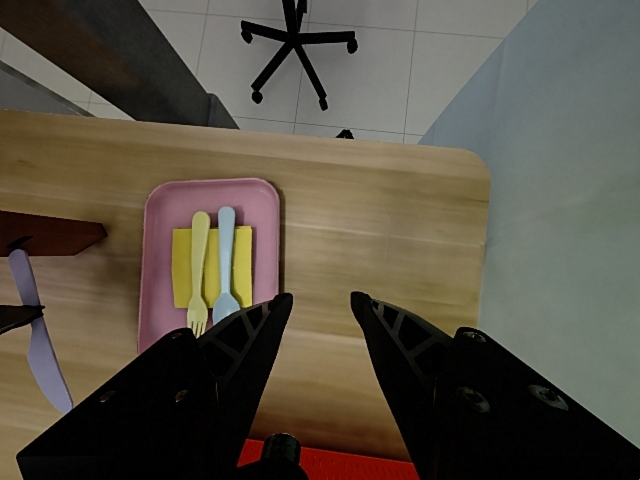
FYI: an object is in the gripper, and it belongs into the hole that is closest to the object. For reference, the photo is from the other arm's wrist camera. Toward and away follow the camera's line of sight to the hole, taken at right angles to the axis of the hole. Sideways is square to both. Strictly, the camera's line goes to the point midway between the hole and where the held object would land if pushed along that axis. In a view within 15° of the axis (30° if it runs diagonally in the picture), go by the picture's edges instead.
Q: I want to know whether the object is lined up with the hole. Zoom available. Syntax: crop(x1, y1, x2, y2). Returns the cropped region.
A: crop(0, 190, 120, 310)
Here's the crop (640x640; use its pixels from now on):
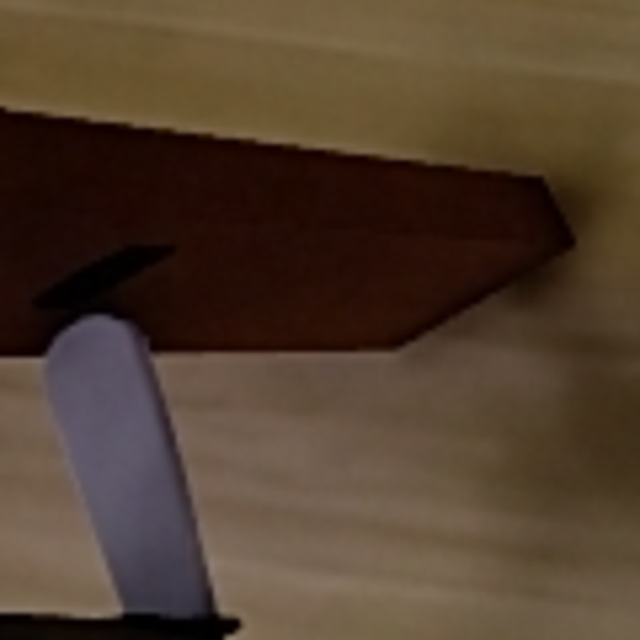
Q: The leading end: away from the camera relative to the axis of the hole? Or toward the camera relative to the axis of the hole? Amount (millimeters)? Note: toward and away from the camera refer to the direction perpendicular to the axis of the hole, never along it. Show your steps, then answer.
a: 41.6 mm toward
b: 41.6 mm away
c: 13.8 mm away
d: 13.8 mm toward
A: Leading end at [81, 323], hole at [100, 276]
Gap along the axis ≈ 2.3 mm
Pushed straight in, it lands at [76, 313]
Its miss has a component of 34.8 px away from the camera
Scale that way ≈ 2.52 px/mm
Offset = 34.8 / 2.52 = 13.8 mm
Answer: c
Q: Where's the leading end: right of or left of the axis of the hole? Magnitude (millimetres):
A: 4.0 mm left
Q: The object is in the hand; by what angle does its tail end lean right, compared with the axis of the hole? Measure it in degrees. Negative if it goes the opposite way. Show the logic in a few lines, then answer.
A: Leading end at [81, 323]
50 mm back along its center line: [145, 549]
If it were straight, that would be at [187, 547]
The difference has a component of 39.4 px left
At about 9.8 px/mm, that's 39.4 / 9.8 = 4.0 mm
Its tail end leans asin(4.0 / 50) = 5° that way, so its leading end points right
Answer: -5
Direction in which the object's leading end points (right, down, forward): [-0.52, -0.83, 0.17]
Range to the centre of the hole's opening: 36.1 cm
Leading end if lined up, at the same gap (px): [105, 286]
